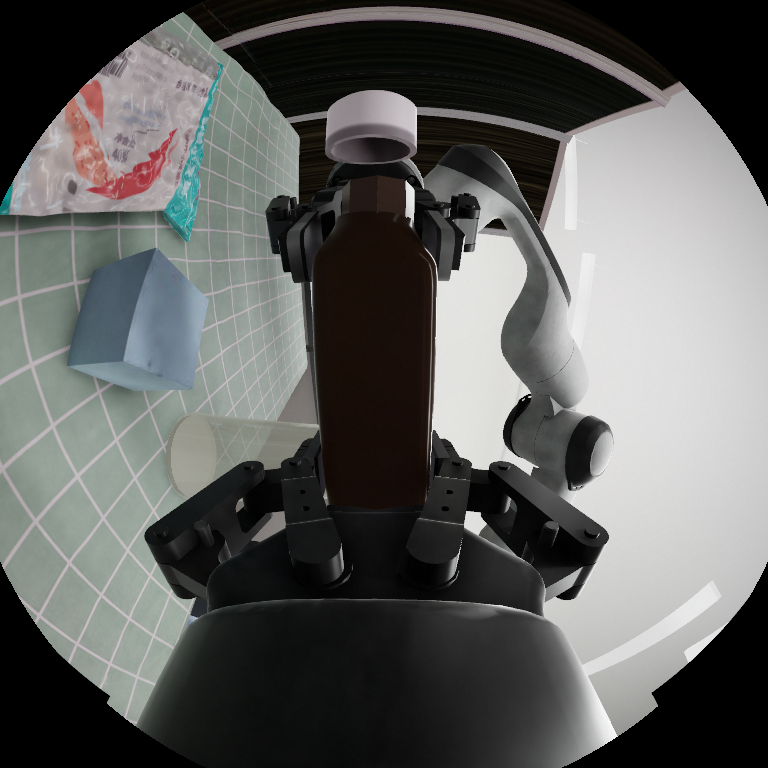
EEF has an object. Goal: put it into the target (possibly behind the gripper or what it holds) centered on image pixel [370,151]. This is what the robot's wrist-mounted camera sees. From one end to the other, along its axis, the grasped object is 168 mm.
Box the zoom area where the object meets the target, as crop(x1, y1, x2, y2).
crop(210, 70, 540, 400)
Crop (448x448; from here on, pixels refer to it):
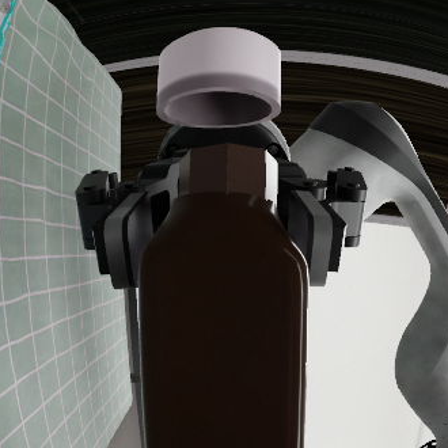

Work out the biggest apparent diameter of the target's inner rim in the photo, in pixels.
108

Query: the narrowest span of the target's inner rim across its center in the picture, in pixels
33

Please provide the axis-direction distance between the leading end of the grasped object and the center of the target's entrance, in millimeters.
16

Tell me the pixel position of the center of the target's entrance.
(218,110)

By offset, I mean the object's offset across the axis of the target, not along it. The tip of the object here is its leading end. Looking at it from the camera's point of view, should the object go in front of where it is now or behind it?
front

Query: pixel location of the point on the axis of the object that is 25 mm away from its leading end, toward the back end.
(227,234)

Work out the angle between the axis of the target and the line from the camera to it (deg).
70

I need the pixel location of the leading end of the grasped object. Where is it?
(228,160)

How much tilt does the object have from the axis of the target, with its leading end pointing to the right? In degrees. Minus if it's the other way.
1

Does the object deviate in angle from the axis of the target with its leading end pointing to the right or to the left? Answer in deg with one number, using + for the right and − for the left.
1

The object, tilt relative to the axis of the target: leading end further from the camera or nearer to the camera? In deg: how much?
8 deg further

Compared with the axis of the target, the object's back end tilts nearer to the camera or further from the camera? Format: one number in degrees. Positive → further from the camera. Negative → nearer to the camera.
-8

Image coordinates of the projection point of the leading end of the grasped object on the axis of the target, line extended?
(218,155)

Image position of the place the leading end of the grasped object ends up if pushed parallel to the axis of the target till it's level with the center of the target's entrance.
(228,117)
